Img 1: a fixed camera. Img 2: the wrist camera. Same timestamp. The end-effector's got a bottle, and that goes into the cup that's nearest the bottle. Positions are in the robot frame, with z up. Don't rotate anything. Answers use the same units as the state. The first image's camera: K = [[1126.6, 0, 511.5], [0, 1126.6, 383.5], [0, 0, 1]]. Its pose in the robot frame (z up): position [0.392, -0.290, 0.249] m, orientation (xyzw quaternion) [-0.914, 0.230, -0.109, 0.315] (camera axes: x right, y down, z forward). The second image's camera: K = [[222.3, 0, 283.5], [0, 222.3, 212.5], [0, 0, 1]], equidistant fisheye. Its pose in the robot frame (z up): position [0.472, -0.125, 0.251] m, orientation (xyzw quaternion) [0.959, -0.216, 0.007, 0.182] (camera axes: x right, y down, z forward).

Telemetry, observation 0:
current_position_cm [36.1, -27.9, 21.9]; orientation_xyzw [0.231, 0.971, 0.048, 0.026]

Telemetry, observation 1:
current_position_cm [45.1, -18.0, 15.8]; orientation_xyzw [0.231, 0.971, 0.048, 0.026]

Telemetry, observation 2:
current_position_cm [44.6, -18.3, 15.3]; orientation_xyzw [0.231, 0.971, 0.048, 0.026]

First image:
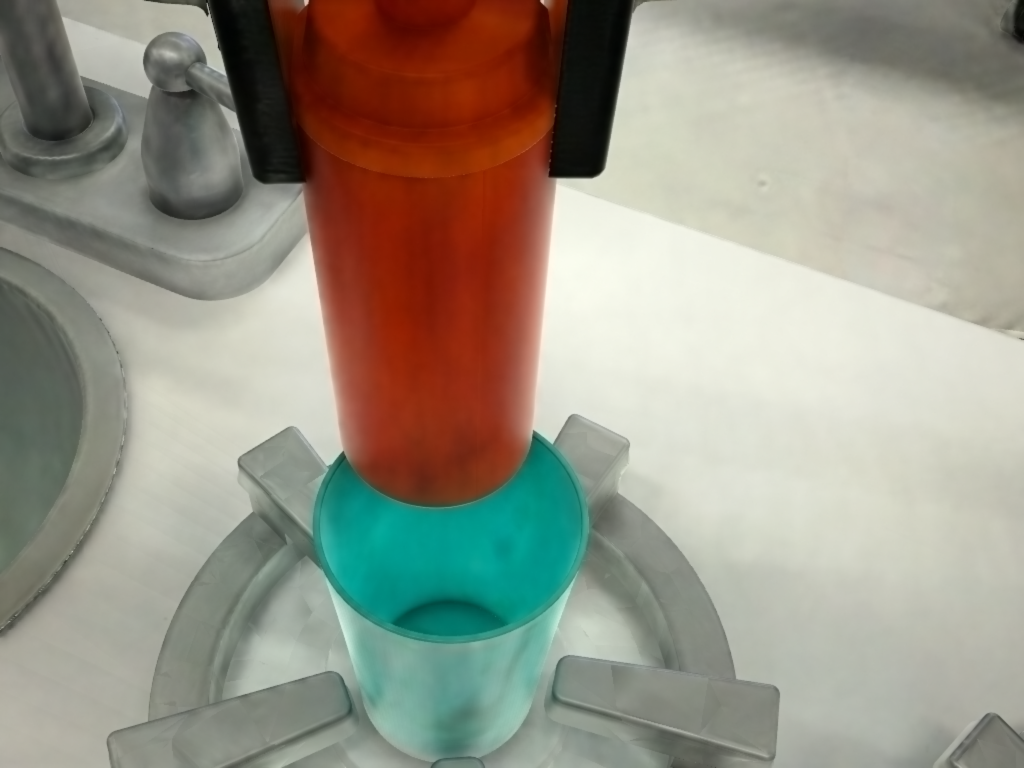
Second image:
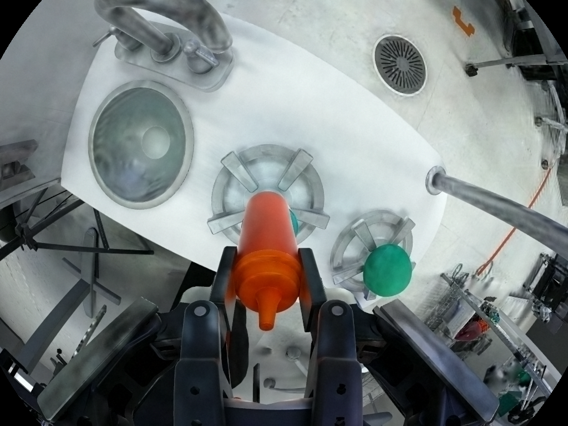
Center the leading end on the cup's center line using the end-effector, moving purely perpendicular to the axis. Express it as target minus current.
[-0.5, -1.6, 0.0]

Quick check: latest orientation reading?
[0.231, 0.971, 0.048, 0.026]

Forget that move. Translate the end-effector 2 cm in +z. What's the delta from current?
[0.0, 0.0, 2.0]

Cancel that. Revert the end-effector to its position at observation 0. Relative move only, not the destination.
[-8.5, -9.6, 6.6]
